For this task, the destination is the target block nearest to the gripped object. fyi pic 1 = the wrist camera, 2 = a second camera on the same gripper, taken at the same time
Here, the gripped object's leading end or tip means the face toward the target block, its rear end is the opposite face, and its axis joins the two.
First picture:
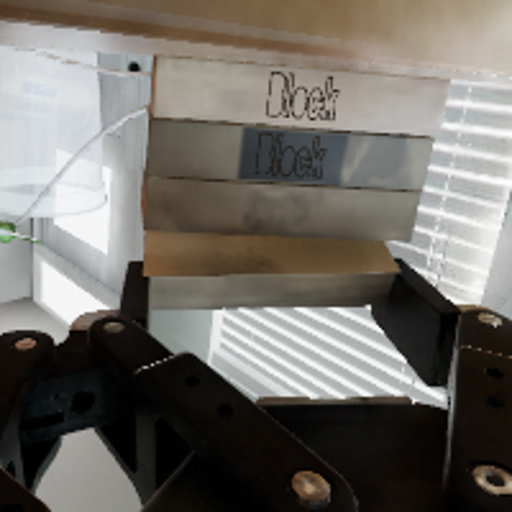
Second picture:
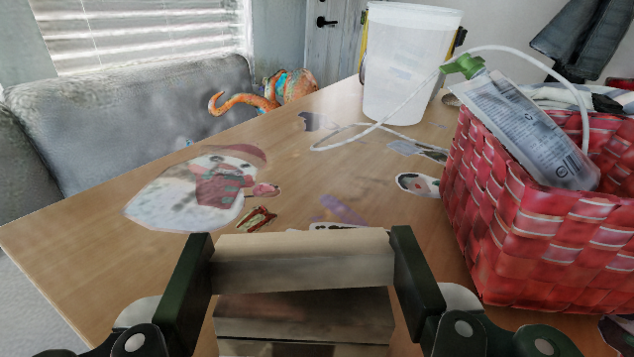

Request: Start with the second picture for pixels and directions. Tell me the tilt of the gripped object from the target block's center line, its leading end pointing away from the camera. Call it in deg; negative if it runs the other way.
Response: -19.6
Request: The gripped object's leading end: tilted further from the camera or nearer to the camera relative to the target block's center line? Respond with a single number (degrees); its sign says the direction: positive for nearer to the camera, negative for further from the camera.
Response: 19.6
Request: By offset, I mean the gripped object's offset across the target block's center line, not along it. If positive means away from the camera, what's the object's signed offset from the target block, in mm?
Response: +4.3 mm
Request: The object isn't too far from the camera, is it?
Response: Yes, it is.
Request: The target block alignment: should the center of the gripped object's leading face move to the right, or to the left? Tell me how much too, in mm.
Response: right, 1.4 mm
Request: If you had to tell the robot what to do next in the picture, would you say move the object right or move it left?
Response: I'd say move it right.
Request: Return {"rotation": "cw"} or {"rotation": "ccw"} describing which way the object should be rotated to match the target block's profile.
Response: {"rotation": "cw"}
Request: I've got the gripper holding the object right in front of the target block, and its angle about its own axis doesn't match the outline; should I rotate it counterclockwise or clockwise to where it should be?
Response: Rotate it 2.9° clockwise.
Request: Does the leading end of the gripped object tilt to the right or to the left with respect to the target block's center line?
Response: right
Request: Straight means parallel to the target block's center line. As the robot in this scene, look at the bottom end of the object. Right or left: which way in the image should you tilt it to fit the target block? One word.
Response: left
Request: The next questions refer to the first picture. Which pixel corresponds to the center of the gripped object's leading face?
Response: [266, 246]
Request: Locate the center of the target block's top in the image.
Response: [269, 223]
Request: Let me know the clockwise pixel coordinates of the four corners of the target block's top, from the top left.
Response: [139, 204], [371, 216], [413, 243], [141, 231]
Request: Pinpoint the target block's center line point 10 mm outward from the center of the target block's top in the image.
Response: [265, 255]
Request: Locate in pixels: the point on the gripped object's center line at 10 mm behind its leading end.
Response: [262, 270]
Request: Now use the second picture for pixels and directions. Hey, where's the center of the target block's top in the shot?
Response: [306, 294]
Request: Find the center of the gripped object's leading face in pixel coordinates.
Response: [304, 273]
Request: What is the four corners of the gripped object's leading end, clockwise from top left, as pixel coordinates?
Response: [224, 263], [382, 255], [398, 285], [208, 296]
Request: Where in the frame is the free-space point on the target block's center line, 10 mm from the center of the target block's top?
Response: [307, 280]
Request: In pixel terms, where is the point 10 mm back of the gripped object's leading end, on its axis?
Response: [303, 252]
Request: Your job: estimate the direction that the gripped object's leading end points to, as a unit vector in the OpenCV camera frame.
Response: [0.03, 0.97, 0.25]
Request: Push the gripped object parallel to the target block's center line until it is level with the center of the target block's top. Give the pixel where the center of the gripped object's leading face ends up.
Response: [303, 286]
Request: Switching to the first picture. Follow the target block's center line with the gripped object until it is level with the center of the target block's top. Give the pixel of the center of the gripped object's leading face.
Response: [269, 218]
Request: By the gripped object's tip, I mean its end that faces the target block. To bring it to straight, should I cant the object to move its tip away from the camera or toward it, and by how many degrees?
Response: Tip away from the camera, 20.5°
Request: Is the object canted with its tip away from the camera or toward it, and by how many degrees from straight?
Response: Tip toward the camera, 20.5°
